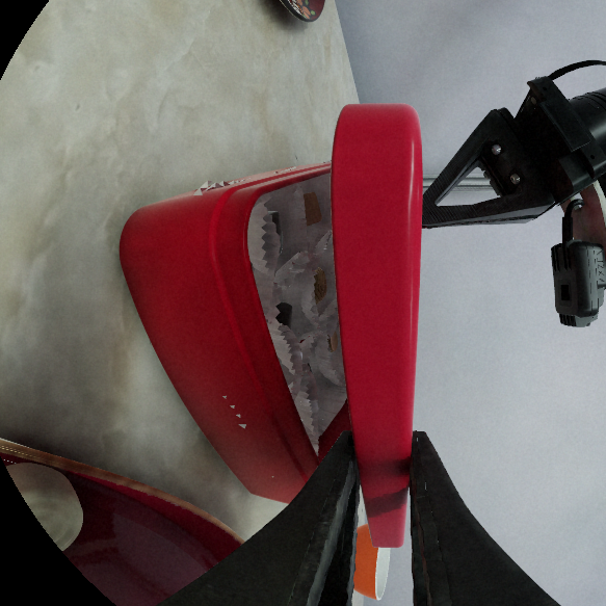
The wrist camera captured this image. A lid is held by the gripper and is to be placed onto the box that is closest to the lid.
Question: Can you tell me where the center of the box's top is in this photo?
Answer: [354, 318]
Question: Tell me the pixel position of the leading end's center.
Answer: [375, 318]
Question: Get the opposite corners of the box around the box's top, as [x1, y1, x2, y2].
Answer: [232, 158, 385, 521]
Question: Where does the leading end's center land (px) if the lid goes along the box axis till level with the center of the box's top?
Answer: [344, 318]
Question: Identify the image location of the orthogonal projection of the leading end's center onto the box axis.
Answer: [382, 319]
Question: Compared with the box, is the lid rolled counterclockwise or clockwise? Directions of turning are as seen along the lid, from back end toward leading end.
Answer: Clockwise
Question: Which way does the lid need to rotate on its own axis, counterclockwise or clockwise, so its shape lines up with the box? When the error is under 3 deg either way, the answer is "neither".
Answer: neither
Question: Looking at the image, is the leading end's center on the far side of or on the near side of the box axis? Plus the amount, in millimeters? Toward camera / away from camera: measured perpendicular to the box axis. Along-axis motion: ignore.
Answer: Unclear from this view: somewhere between 29.0 mm to the near side and 18.0 mm to the near side. A closer look or another angle would help.
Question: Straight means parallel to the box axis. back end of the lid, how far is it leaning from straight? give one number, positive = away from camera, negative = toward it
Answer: +7°
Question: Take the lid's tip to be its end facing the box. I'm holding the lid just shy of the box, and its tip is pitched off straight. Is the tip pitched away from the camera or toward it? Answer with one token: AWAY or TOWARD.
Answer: TOWARD
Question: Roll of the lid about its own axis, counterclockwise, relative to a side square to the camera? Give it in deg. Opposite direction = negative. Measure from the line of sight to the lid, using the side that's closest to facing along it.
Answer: 30
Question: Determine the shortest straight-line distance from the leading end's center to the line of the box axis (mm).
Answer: 21.8
